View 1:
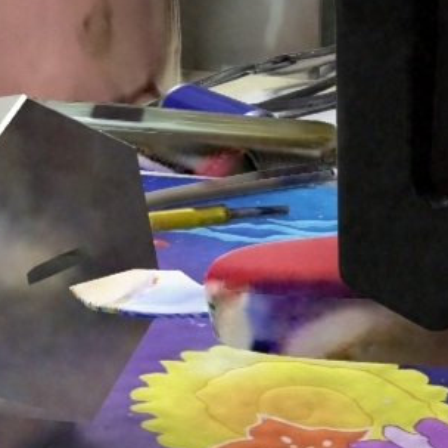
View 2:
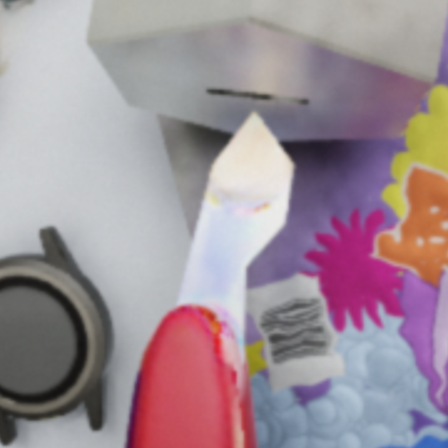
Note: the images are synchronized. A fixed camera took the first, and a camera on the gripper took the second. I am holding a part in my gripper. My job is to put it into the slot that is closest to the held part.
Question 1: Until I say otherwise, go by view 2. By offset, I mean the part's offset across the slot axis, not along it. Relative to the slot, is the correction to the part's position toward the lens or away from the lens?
Toward the lens
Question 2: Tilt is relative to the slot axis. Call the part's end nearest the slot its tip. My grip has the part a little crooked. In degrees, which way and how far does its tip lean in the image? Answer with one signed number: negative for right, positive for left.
4°
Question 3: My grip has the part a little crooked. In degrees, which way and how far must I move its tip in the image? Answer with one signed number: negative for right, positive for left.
-4°
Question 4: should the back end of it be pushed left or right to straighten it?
left
